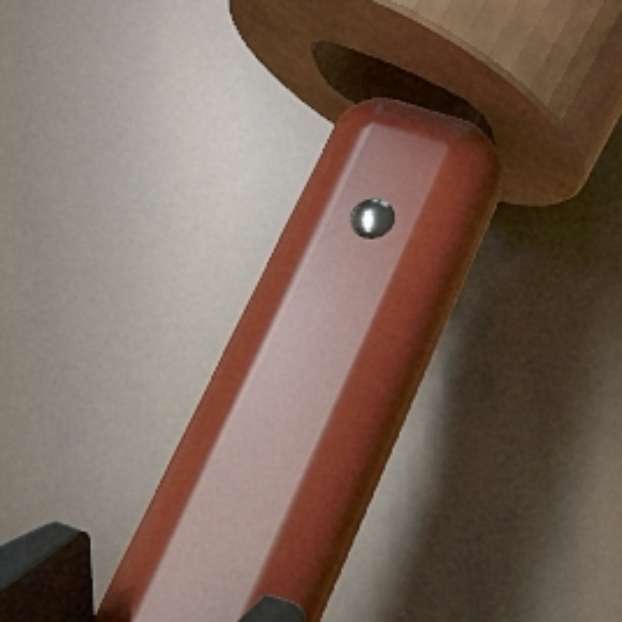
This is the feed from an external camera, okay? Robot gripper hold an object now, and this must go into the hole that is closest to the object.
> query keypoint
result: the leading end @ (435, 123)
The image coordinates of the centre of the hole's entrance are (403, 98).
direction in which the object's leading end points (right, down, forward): [0.32, -0.83, 0.46]
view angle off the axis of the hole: 70°
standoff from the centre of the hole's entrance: 1 mm
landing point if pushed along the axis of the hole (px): (441, 113)
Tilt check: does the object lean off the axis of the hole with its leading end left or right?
left
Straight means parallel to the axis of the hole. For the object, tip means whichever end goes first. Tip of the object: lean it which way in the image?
Right
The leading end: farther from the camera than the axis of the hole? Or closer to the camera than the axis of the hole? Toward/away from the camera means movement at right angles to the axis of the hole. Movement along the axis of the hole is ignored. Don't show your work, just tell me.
closer
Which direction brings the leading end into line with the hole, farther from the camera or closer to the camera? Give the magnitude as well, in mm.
farther, 2 mm
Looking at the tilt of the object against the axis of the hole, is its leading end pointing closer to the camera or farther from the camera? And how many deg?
farther, 6°
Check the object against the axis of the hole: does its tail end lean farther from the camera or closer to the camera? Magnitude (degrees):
closer, 6°
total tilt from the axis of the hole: 8°
